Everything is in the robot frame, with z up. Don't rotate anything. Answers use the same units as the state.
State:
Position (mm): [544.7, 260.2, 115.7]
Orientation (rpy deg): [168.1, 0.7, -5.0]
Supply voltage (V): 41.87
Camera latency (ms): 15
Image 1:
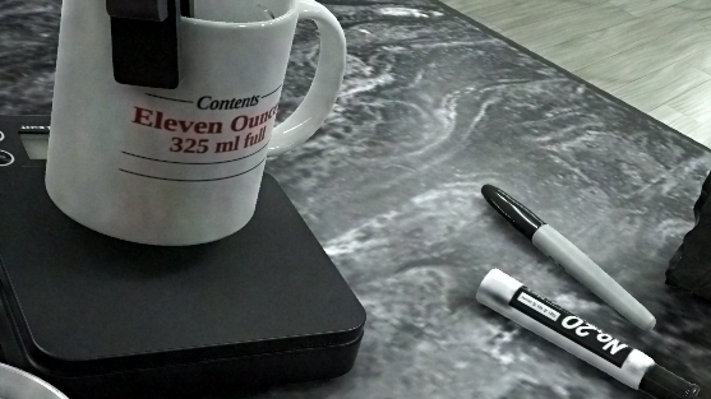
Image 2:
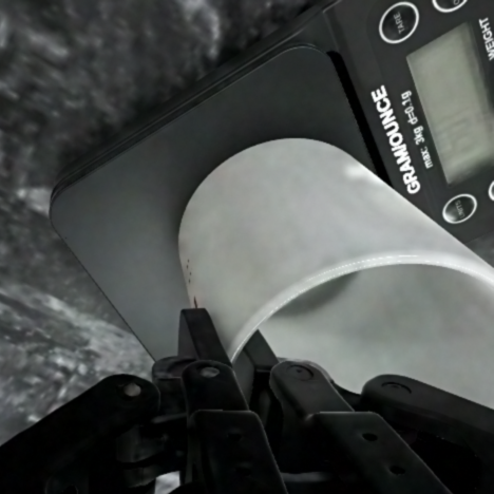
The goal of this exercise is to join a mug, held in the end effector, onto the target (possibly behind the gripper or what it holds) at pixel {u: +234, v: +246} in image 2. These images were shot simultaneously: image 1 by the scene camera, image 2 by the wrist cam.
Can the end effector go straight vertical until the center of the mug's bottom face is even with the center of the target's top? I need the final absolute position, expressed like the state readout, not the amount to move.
[544.7, 260.2, 101.1]

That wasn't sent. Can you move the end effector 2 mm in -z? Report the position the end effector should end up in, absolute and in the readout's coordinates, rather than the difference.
[544.7, 260.2, 113.7]
